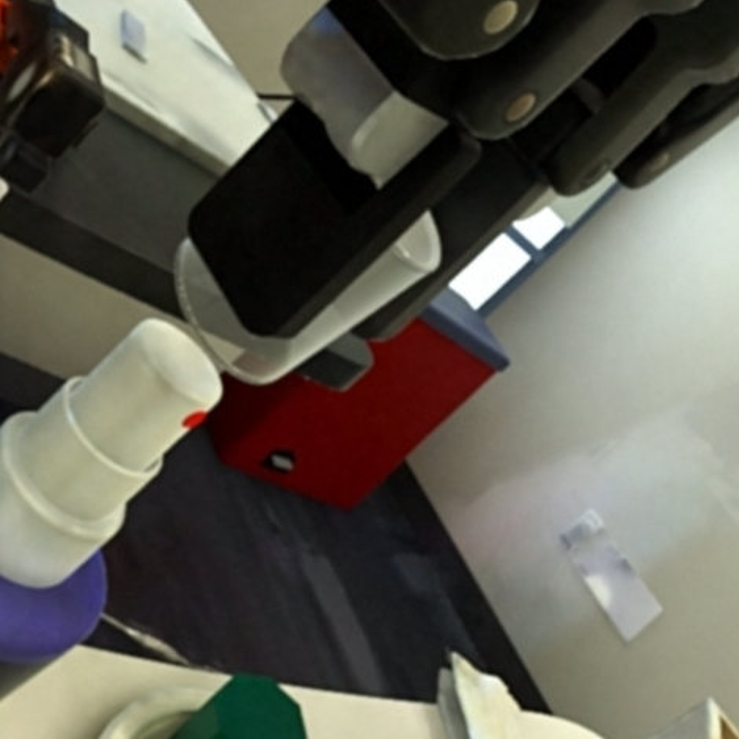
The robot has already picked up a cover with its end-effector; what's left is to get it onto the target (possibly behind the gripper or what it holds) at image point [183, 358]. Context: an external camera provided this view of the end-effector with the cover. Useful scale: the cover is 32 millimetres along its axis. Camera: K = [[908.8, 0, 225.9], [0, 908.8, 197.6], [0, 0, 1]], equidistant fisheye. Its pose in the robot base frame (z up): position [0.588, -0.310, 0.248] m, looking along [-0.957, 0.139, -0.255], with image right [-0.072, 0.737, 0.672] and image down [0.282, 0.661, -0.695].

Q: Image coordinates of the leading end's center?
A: (234, 306)
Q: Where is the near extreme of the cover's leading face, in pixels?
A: (195, 337)
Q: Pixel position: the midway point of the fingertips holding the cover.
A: (285, 283)
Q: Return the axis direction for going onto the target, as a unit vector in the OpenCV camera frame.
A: [-0.67, 0.70, 0.26]
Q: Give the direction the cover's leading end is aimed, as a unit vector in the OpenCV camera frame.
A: [-0.73, 0.48, 0.49]
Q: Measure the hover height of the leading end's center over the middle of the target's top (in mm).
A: 13 mm
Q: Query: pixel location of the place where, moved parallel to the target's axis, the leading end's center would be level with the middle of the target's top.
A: (178, 360)
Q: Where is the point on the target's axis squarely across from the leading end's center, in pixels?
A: (238, 304)
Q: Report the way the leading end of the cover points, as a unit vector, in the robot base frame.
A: [-0.29, -0.15, -0.95]
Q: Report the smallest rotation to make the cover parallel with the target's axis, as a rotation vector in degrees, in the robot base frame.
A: [9, -17, 0]
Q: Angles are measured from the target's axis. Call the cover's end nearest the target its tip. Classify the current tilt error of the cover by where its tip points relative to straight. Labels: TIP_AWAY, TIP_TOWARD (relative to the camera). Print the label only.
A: TIP_AWAY
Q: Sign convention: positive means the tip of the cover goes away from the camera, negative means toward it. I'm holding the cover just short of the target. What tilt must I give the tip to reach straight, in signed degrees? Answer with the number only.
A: -14
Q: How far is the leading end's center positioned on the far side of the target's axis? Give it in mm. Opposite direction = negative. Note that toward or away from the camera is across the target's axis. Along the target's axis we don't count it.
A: -2
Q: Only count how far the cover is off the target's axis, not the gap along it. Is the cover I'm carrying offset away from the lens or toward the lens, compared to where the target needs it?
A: It's offset toward the lens.
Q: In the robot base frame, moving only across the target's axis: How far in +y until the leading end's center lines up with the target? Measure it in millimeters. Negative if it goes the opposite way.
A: +1
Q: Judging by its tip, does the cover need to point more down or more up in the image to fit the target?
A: down
